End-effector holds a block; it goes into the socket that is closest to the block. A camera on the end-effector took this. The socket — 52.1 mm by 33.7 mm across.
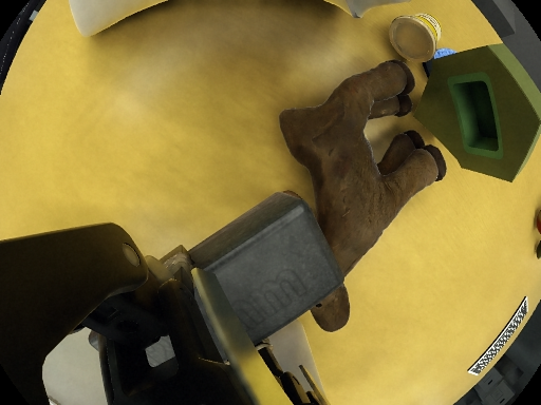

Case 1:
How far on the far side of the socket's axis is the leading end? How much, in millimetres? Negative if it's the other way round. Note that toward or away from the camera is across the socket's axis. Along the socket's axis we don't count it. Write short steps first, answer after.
Leading end at (314, 234), socket at (476, 116)
Gap along the axis ≈ 150.7 mm
Pushed straight in, it lands at (486, 128)
Its miss has a component of 2.7 px towards the camera
Scale that way ≈ 0.96 px/mm
Offset = 2.7 / 0.96 = 2.8 mm
=> -2.8
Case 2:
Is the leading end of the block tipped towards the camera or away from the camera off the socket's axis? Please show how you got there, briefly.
Leading end at (314, 234)
30 mm back along its center line: (263, 271)
If it were straight, that would be at (259, 262)
The difference has a component of 2.8 px towards the camera
At about 0.49 px/mm, that's 2.8 / 0.49 = 5.7 mm
Its rear end leans asin(5.7 / 30) = 11° that way, so its leading end points away from the camera
=> away
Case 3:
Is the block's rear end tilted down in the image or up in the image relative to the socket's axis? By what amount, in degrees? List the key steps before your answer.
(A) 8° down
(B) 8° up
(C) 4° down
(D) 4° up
Leading end at (314, 234)
30 mm back along its center line: (263, 271)
If it were straight, that would be at (259, 262)
The difference has a component of 9.0 px down in the image
At about 2.06 px/mm, that's 9.0 / 2.06 = 4.4 mm
Its rear end leans asin(4.4 / 30) = 8° that way, so its leading end points up in the image
=> A
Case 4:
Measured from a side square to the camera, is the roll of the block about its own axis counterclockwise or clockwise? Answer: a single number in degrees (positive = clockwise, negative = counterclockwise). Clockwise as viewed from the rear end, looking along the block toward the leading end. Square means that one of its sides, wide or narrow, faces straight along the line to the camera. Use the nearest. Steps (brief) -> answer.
Across its leading end, its midline runs from (292, 193) to (332, 268)
Square to the camera, that would run from (285, 195) to (343, 274)
So it's rolled about 32° clockwise
=> 32
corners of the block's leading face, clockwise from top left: (281, 189), (307, 198), (348, 280), (319, 257)
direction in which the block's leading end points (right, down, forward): [0.82, -0.55, 0.16]
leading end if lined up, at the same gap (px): (304, 214)
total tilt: 14°
